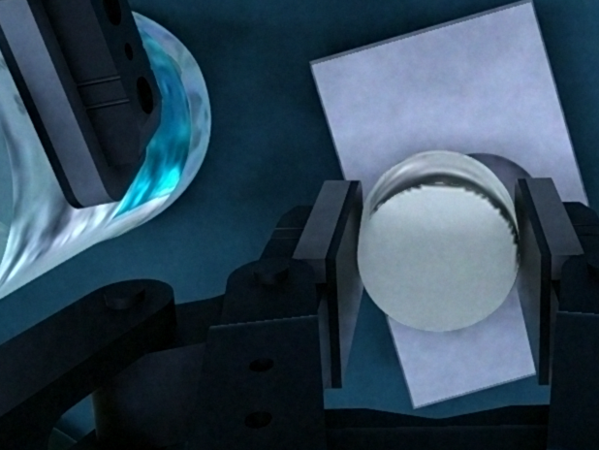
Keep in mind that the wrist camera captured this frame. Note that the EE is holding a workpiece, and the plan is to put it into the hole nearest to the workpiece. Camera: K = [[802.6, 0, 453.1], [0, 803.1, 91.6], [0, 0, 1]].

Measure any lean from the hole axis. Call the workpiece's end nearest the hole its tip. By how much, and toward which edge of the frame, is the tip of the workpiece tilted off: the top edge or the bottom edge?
9° toward the top edge
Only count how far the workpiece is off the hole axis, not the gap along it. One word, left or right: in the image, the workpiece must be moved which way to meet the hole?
right
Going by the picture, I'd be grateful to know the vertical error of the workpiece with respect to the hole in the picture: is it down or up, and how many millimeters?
Up, 8 mm
